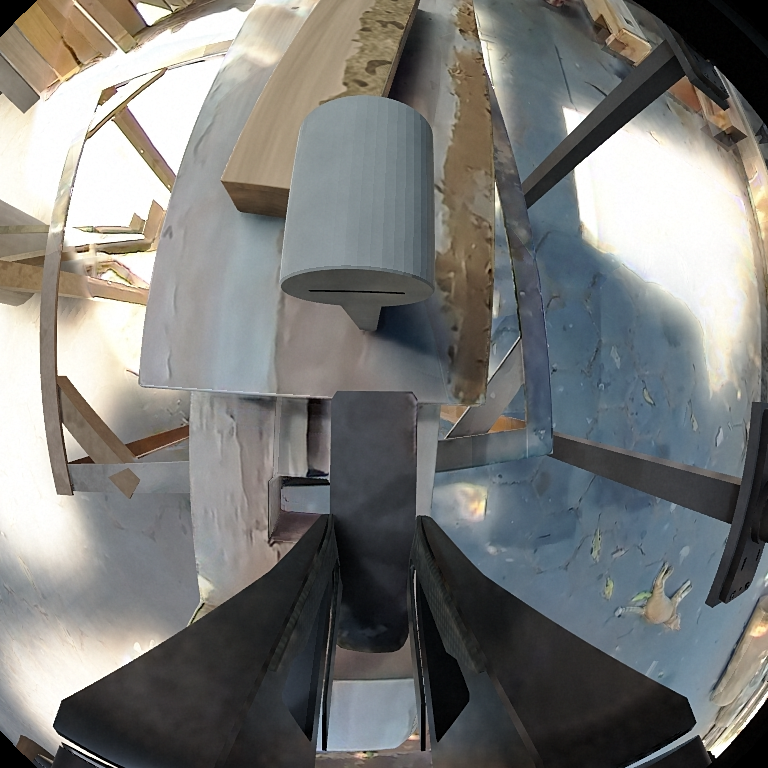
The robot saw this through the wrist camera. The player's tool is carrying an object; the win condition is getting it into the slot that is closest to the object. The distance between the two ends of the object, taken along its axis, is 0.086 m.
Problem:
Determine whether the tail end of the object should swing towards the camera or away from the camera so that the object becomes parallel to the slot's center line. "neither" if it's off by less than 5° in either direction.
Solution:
neither
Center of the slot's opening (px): (356, 291)
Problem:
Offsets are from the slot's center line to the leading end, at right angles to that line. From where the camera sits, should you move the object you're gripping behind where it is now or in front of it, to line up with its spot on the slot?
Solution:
In front
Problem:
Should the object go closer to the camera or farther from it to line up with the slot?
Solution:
Closer
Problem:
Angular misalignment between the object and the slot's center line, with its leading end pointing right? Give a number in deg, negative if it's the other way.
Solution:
-1
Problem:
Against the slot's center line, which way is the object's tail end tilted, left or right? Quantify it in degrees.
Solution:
1° right
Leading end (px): (374, 390)
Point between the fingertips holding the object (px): (372, 534)
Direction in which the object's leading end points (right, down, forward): [0.02, -1.00, -0.01]
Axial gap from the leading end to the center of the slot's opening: 25 mm
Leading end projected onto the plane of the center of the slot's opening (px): (378, 296)
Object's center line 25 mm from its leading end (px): (373, 484)
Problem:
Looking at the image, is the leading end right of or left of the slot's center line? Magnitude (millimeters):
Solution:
6 mm right
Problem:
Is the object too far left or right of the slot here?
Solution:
right
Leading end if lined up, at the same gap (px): (352, 390)
